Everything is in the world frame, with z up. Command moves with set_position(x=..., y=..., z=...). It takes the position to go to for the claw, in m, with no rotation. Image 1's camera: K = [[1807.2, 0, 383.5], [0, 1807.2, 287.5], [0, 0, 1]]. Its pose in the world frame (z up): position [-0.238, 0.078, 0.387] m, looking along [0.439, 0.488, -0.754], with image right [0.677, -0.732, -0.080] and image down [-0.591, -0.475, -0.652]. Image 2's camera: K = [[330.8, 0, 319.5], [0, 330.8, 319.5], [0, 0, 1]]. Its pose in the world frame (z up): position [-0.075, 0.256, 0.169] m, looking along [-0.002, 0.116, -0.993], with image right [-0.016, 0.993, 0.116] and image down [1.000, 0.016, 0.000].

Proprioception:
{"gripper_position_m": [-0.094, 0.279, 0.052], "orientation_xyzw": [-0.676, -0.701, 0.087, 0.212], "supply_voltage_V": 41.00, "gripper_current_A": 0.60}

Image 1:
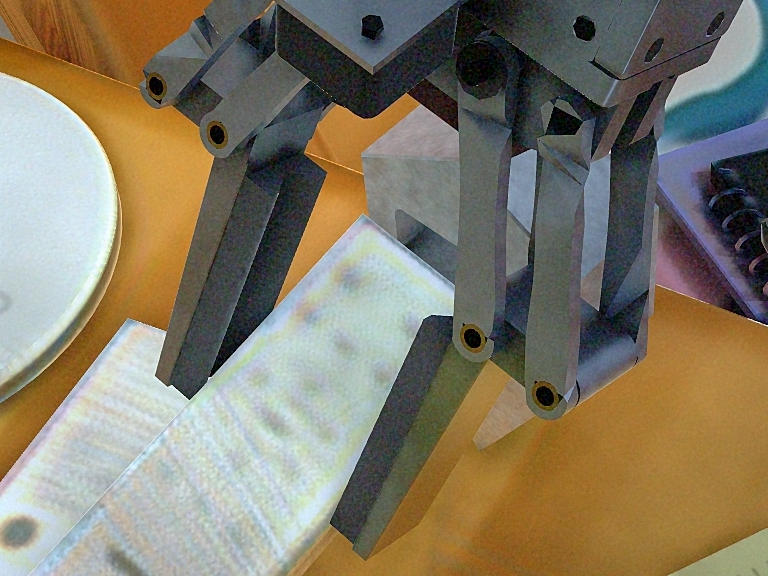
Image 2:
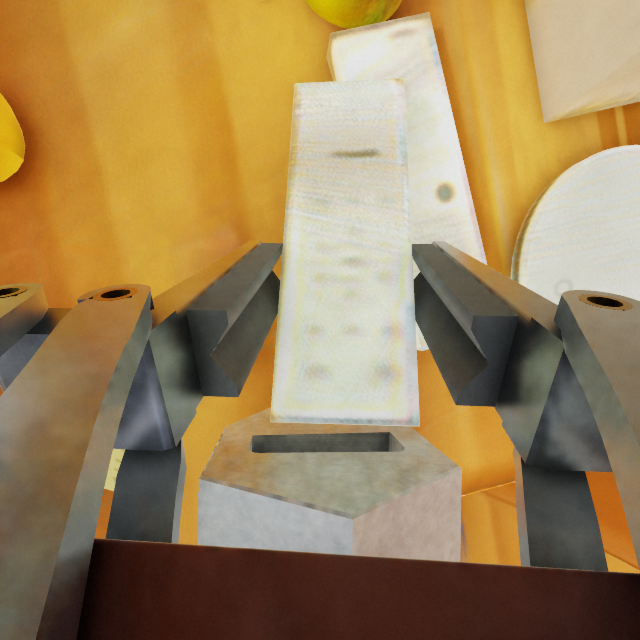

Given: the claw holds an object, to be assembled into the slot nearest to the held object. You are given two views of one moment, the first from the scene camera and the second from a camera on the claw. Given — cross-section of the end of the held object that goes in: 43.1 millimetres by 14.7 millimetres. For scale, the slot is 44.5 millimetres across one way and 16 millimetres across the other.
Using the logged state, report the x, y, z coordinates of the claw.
[-0.094, 0.279, 0.052]
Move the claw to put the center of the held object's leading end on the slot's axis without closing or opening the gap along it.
set_position(x=-0.094, y=0.274, z=0.051)
